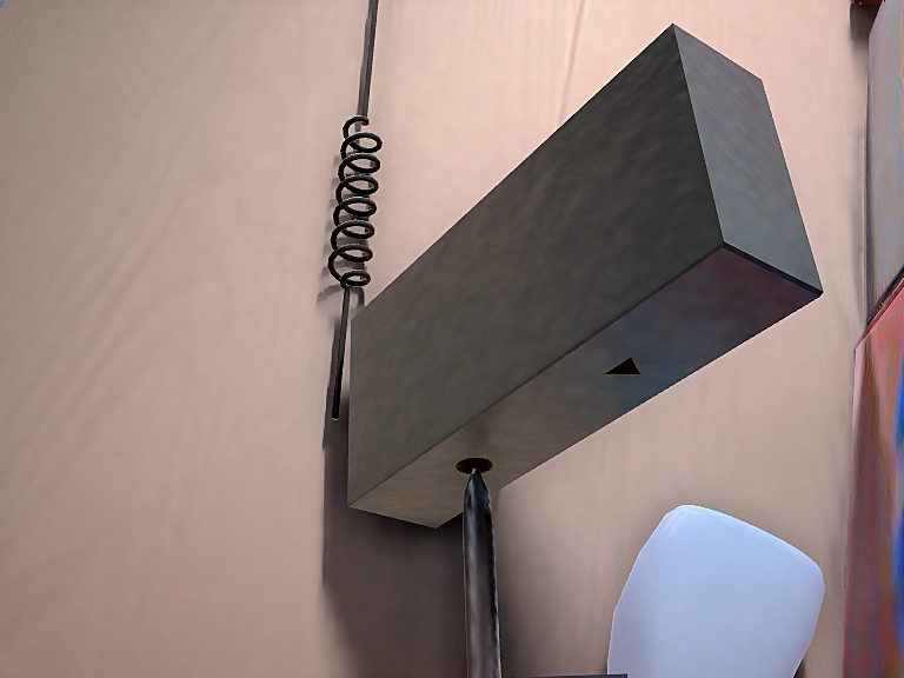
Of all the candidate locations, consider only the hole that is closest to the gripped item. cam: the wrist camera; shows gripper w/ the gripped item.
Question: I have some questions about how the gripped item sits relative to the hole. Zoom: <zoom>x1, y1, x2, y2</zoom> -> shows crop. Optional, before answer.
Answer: <zoom>410, 370, 620, 580</zoom>
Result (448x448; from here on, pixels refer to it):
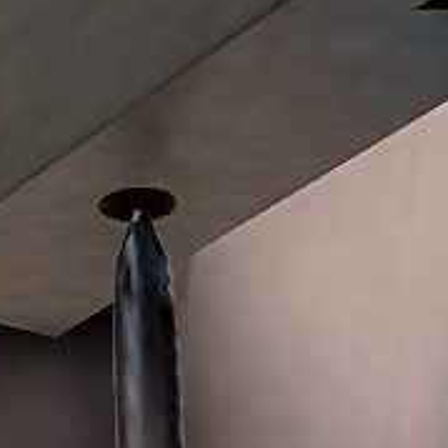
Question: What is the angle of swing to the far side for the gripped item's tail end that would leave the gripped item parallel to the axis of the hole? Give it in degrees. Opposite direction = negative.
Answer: 8
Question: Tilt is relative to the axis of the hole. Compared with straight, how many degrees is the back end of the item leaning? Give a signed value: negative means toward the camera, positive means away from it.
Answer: -8°
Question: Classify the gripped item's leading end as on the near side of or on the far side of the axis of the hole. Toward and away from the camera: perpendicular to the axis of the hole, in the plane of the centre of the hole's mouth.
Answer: near side
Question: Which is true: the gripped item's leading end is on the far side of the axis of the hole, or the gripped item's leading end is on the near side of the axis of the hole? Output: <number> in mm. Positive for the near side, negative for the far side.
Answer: 3
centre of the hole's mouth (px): (137, 204)
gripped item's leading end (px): (140, 211)
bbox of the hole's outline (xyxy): [98, 187, 176, 222]
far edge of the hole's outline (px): (138, 222)
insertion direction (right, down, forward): [-0.04, -0.83, 0.55]
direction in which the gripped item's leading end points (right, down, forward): [-0.02, -0.75, 0.66]
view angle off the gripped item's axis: 56°
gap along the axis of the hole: 2 mm
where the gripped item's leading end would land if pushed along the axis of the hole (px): (139, 189)
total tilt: 8°
